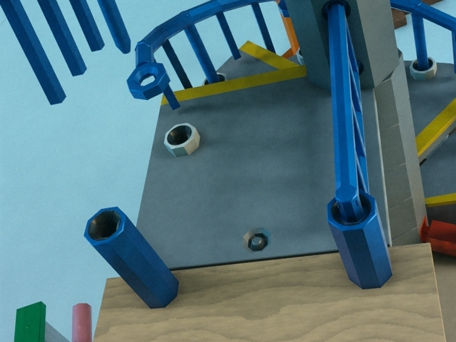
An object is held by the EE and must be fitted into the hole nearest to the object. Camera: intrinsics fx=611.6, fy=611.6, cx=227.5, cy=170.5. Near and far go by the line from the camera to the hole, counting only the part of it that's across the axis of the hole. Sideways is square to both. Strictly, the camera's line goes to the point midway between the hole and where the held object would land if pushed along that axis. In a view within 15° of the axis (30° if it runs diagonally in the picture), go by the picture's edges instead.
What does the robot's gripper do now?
Tilt the object's top 8° left and 13° toward the camera, pivoting on its leading end. Shift the object 2 mm right. Then push it straight in.
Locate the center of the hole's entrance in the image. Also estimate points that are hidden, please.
(145, 76)
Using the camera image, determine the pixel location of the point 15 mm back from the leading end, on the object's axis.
(112, 15)
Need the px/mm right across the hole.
2.6
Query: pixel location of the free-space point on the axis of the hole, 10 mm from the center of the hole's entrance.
(134, 57)
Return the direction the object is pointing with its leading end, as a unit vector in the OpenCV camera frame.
[0.28, 0.80, 0.53]
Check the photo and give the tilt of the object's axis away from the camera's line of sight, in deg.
71°
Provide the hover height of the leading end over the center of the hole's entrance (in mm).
14 mm
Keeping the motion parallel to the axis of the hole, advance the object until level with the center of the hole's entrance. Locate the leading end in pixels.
(142, 79)
